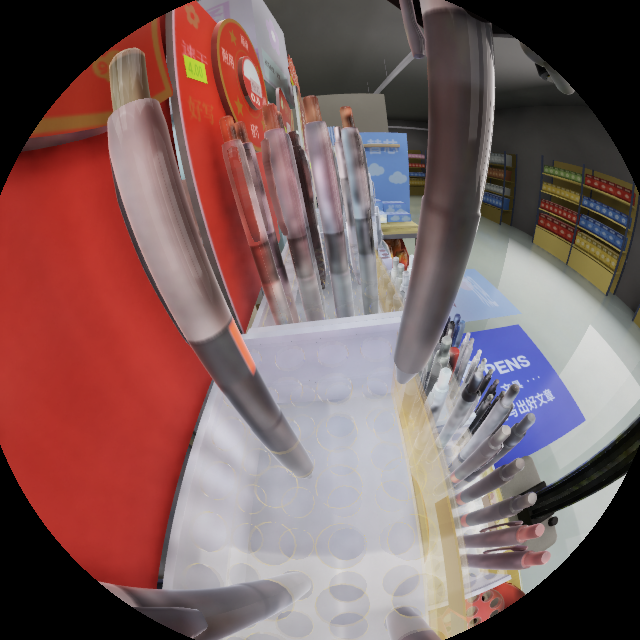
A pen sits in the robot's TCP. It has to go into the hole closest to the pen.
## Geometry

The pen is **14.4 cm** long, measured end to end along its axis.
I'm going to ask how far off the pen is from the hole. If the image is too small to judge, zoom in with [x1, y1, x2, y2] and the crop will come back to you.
[330, 290, 470, 430]
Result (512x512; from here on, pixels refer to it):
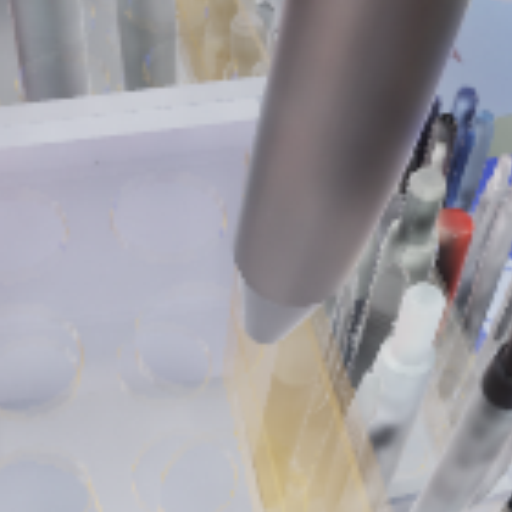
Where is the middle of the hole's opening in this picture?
(199, 333)
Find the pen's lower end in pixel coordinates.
(262, 330)
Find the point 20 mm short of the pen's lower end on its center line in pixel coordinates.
(311, 200)
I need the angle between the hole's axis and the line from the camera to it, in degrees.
38.3 degrees
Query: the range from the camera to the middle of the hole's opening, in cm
8.4 cm
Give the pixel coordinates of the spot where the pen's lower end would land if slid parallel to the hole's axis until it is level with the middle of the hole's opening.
(259, 347)
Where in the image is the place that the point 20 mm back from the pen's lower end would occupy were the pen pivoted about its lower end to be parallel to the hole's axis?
(292, 166)
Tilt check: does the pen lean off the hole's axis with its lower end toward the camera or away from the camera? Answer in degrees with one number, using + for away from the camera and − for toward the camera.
9.2
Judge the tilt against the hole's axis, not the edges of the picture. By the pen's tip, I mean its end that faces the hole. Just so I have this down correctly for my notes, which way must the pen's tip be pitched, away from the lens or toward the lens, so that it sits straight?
Toward
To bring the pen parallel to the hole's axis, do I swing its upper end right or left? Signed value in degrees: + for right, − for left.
-4.8
